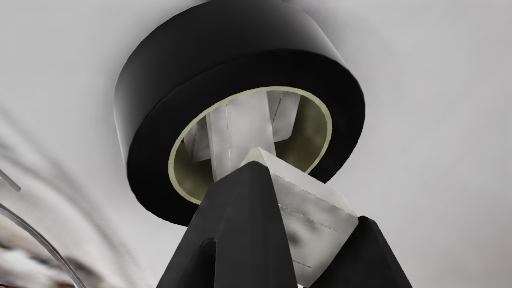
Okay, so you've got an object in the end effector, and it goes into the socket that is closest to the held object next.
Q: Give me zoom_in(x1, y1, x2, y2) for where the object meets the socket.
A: zoom_in(150, 38, 400, 288)
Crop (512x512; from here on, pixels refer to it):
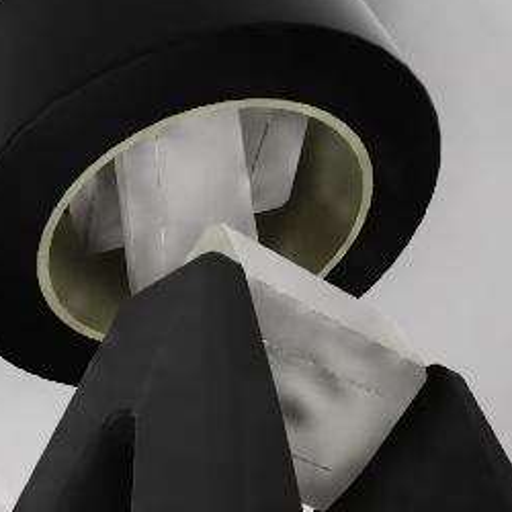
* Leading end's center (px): (263, 349)
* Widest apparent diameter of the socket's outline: 332 px
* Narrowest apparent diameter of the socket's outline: 211 px
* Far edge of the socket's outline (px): (249, 322)
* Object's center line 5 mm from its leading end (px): (278, 381)
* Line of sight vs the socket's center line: 51°
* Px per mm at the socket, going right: 8.9
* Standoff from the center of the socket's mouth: 17 mm
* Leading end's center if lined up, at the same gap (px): (262, 352)
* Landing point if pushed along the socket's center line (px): (212, 234)
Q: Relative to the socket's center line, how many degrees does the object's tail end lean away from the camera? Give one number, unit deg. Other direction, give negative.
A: -15
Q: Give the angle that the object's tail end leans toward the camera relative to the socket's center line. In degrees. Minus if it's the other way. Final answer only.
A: 15
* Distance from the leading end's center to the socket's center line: 1 mm
